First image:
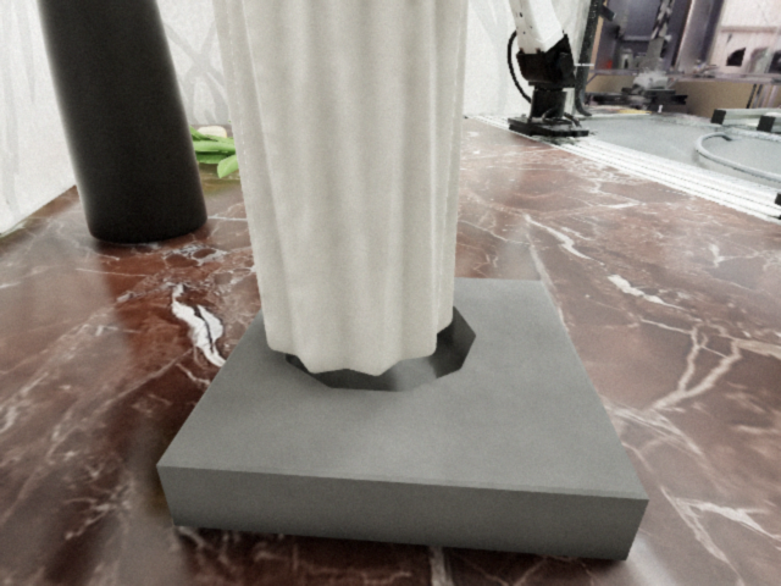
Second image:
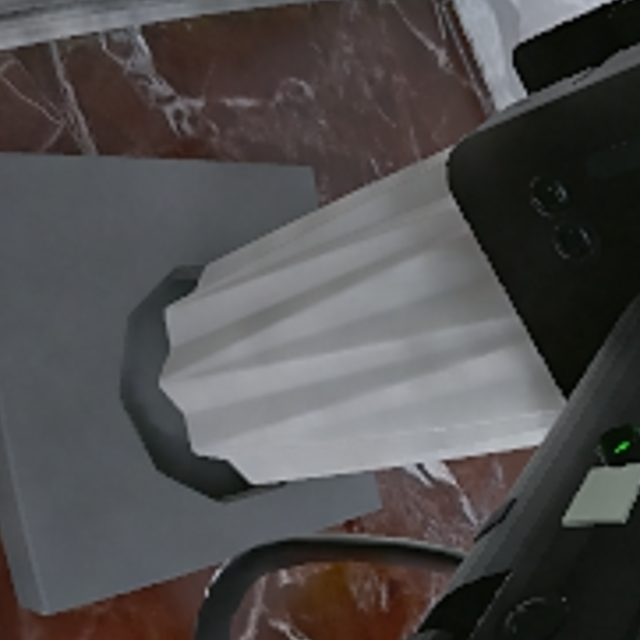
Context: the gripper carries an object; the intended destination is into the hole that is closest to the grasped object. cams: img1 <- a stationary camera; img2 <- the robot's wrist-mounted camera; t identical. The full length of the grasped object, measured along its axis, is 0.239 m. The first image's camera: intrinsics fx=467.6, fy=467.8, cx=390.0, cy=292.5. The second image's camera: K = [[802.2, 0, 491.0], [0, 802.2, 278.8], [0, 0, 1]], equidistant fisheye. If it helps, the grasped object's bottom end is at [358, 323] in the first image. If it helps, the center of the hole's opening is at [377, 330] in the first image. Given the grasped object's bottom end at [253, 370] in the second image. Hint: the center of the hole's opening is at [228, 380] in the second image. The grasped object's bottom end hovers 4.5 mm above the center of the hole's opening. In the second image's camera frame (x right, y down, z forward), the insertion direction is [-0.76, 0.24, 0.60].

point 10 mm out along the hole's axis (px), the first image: [377, 311]
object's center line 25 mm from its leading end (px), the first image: [356, 272]
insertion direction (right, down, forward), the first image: [-0.01, 0.89, 0.46]
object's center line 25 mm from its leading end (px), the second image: [294, 357]
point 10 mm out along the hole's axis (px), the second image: [243, 376]
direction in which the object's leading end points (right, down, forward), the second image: [-0.77, 0.25, 0.59]
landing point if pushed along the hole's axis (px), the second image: [246, 372]
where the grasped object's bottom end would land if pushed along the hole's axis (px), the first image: [358, 331]

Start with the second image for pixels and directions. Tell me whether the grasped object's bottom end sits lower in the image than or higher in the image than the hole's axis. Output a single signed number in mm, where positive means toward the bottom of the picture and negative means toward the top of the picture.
-1

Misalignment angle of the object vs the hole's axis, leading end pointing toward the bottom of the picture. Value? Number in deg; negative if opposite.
1

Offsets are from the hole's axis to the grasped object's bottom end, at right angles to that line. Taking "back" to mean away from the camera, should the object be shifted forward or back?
forward

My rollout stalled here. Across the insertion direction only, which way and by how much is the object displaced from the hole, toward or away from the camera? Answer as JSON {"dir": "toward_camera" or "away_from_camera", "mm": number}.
{"dir": "away_from_camera", "mm": 9}

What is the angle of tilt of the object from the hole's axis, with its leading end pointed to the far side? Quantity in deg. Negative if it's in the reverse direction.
-1
